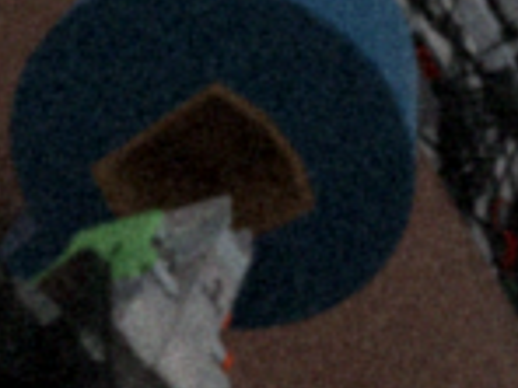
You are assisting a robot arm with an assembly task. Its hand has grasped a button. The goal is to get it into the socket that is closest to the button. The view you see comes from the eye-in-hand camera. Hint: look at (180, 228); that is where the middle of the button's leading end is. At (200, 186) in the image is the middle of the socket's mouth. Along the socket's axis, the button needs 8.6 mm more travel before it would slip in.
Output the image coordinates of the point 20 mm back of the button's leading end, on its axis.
(146, 289)

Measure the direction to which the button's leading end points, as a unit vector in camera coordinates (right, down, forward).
[0.36, -0.70, 0.61]

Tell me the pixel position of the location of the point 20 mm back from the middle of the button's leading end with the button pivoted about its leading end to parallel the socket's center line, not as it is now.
(157, 286)

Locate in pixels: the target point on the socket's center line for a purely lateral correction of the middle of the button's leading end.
(191, 209)

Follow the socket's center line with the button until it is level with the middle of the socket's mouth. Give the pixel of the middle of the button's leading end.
(188, 206)

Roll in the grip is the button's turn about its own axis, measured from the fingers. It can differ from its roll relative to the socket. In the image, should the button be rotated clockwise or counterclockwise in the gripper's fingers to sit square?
counterclockwise

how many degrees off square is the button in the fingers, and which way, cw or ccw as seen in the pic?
7° cw

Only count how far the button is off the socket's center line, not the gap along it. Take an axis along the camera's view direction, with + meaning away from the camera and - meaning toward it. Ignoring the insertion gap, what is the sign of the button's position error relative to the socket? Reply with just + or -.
+

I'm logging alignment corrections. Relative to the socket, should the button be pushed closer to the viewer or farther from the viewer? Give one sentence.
It should be pushed closer to the viewer.

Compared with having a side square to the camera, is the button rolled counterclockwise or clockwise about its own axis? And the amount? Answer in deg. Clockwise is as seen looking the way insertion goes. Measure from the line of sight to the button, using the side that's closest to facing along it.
clockwise, 36°

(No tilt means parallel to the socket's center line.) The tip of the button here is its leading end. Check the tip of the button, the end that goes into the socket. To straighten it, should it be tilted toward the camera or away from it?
Away from it

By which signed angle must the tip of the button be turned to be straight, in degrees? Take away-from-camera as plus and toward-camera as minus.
+6°

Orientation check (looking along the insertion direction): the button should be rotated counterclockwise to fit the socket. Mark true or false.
True

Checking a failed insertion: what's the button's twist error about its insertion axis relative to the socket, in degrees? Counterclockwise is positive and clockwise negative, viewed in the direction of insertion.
-9°
